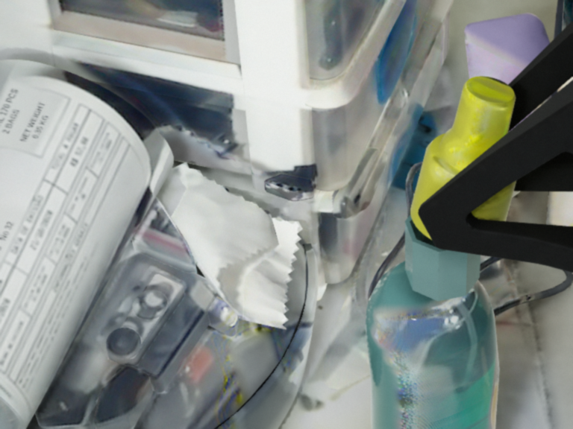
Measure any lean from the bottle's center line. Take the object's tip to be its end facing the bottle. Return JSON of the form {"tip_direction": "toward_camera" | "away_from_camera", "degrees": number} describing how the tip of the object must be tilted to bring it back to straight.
{"tip_direction": "away_from_camera", "degrees": 8}
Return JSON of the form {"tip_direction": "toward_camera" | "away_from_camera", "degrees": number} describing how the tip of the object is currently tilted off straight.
{"tip_direction": "toward_camera", "degrees": 8}
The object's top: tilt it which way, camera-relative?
Toward the camera.
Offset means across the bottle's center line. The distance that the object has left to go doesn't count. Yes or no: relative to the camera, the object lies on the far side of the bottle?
No
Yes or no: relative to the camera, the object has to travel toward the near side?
No
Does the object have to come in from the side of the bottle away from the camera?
No
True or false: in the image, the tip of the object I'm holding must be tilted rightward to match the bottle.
True
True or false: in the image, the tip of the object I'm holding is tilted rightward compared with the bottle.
False
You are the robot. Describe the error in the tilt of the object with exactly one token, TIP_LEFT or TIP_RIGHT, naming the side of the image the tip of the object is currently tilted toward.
TIP_LEFT
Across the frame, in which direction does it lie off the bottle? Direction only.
right
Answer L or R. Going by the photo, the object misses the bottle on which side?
R
